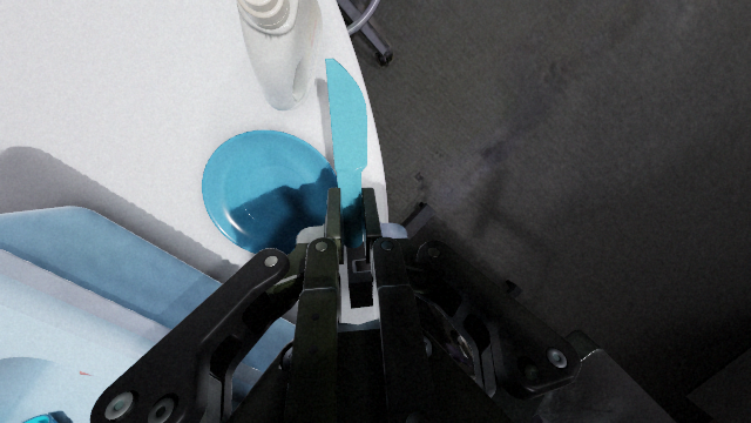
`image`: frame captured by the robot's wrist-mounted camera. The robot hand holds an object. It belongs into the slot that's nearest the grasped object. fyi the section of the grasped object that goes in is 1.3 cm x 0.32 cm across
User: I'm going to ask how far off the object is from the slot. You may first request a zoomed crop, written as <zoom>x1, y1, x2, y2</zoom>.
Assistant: <zoom>280, 170, 420, 310</zoom>
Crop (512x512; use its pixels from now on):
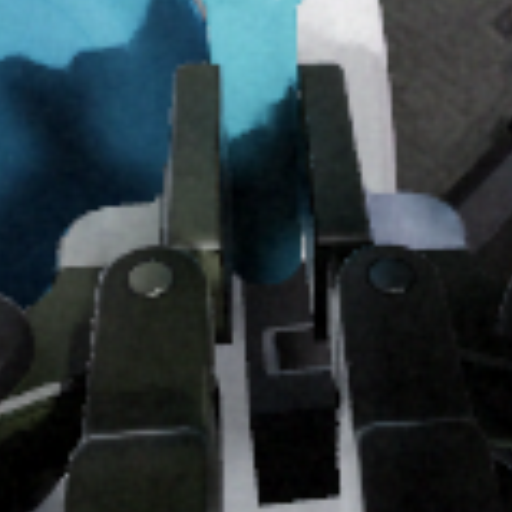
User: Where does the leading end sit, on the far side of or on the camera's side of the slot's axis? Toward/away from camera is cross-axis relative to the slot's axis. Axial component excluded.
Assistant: far side
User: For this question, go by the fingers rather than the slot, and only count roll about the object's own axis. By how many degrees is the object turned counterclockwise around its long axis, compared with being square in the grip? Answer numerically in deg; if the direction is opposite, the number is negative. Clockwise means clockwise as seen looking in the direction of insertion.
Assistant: -3
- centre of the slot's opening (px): (327, 345)
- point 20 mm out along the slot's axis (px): (325, 264)
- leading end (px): (265, 280)
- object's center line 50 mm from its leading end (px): (251, 30)
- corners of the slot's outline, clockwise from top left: (271, 331), (376, 320), (384, 360), (275, 371)
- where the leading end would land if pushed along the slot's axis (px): (268, 309)
